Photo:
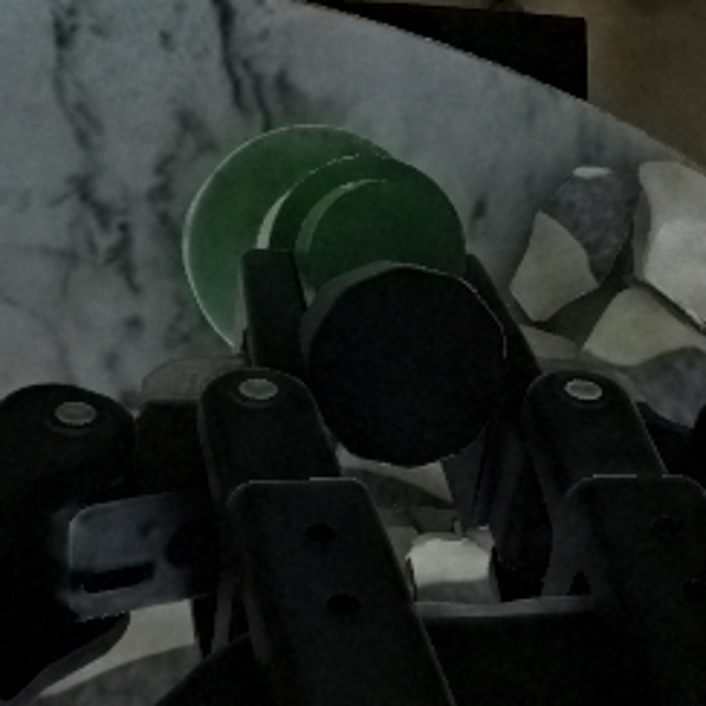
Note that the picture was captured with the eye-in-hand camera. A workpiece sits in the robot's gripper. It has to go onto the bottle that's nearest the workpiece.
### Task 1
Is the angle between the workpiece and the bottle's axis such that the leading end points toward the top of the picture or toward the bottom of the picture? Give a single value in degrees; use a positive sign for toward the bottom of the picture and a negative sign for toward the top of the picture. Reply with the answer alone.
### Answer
-1

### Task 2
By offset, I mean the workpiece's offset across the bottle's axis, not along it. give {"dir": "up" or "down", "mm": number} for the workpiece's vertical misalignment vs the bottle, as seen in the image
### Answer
{"dir": "down", "mm": 11.3}

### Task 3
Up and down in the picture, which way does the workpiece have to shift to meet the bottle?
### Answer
Up
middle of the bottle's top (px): [388, 259]
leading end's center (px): [385, 355]
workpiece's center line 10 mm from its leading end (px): [400, 365]
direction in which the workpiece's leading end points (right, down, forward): [0.02, 0.05, 1.00]
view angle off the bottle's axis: 10°
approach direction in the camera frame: [0.03, 0.07, 1.00]

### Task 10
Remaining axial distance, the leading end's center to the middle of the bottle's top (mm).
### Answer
Hard to tell from nearly end-on: probably 0 to 10 mm. A side view would settle it.
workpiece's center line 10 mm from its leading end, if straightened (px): [400, 364]
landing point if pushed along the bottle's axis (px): [376, 350]
